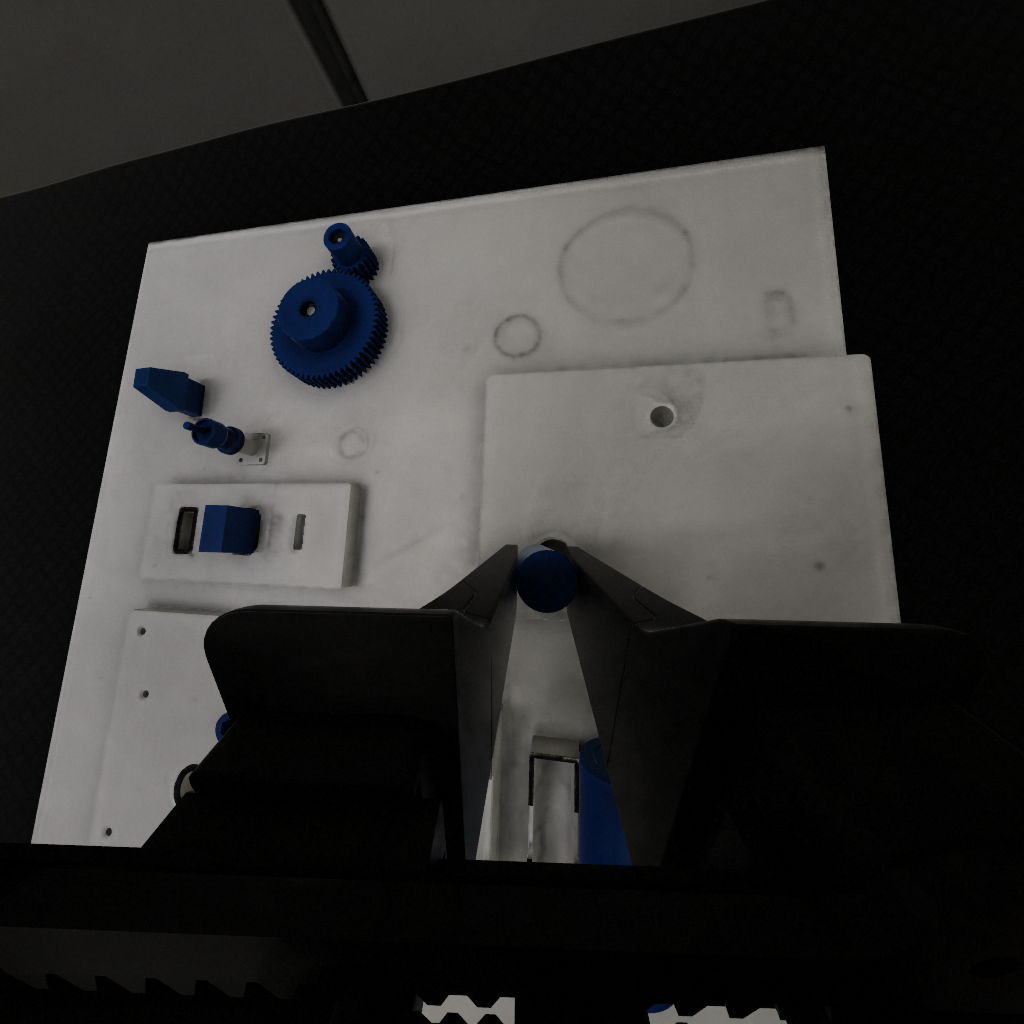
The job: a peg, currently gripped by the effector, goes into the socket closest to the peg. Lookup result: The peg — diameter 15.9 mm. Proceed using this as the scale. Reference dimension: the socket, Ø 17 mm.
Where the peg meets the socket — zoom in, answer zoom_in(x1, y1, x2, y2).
zoom_in(440, 500, 590, 650)
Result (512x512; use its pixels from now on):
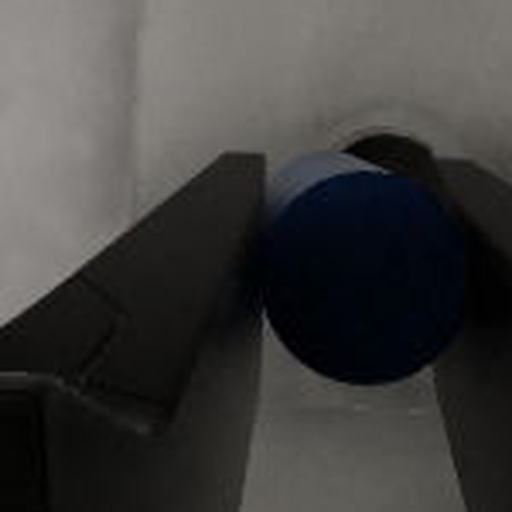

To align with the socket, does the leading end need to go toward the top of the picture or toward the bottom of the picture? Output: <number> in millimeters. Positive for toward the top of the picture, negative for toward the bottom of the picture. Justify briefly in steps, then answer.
Leading end at x=327, y=219, socket at x=382, y=200
Gap along the axis ≈ 3.1 mm
Pushed straight in, it lands at x=329, y=218
Its miss has a component of 18.6 px toward the bottom of the picture
Scale that way ≈ 8.47 px/mm
Offset = 18.6 / 8.47 = 2.2 mm
=> 2.2

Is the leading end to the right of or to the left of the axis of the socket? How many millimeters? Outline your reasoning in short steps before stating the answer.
Leading end at x=327, y=219, socket at x=382, y=200
Gap along the axis ≈ 3.1 mm
Pushed straight in, it lands at x=329, y=218
Its miss has a component of 52.7 px left
Scale that way ≈ 8.4 px/mm
Offset = 52.7 / 8.4 = 6.3 mm
=> Left, 6.3 mm

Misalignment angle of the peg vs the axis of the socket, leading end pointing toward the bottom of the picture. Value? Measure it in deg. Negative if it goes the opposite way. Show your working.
Leading end at x=327, y=219
30 mm back along its center line: x=346, y=248
If it were straight, that would be at x=298, y=224
The difference has a component of 24.2 px toward the bottom of the picture
At about 11.11 px/mm, that's 24.2 / 11.11 = 2.2 mm
Its back end leans asin(2.2 / 30) = 4° that way, so its leading end points toward the top of the picture
=> -4

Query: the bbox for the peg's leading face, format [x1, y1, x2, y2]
[259, 150, 395, 288]

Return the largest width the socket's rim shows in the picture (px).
147 px

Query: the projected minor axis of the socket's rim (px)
143 px

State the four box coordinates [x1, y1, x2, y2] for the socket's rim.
[310, 128, 455, 273]

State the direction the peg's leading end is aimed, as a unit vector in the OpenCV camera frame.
[0.01, 0.06, 1.00]
